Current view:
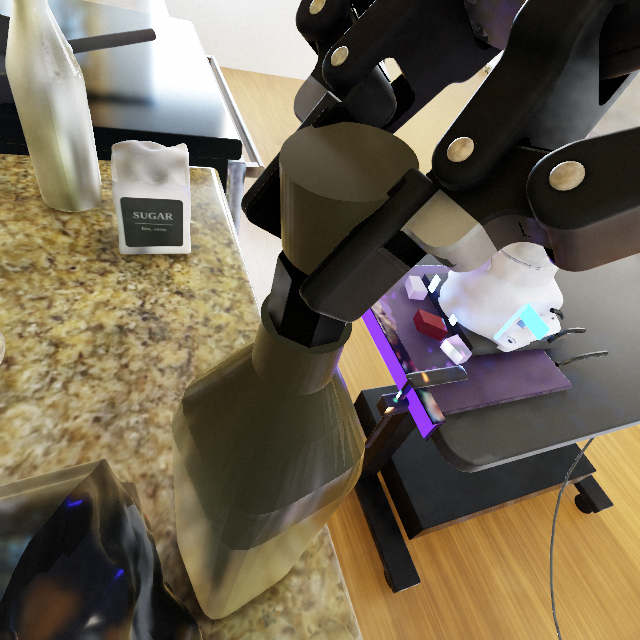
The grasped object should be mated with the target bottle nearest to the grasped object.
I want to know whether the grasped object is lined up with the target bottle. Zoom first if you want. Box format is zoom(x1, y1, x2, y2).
zoom(230, 110, 450, 330)
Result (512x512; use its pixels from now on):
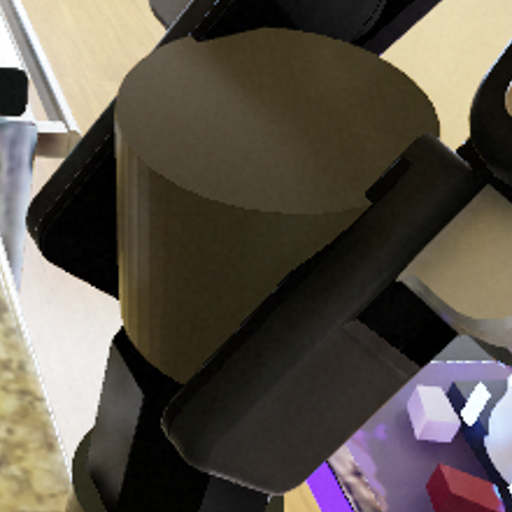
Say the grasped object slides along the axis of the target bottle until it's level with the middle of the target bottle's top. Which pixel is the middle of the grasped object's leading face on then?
x=239, y=348
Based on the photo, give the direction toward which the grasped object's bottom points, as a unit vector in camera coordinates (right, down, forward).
[-0.06, 0.59, 0.80]
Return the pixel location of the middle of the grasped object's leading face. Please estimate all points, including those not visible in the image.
x=253, y=306
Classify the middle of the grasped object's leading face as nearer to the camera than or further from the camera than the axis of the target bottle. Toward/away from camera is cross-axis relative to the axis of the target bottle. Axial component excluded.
further
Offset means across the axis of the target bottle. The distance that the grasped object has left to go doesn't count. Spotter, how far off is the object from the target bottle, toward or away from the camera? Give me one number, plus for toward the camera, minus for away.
-2.8 mm
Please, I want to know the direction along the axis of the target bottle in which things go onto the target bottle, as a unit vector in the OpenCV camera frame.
[-0.23, 0.67, 0.70]
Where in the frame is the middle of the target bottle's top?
x=219, y=356
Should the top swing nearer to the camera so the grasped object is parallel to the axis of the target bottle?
no
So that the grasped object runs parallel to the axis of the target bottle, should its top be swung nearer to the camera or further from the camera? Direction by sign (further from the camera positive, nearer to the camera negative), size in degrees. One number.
9
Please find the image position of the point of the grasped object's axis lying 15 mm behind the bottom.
x=266, y=200
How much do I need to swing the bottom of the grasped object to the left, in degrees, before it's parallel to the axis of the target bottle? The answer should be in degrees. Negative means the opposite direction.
8
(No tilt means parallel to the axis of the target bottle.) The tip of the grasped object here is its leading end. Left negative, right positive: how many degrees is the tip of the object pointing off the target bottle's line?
8°
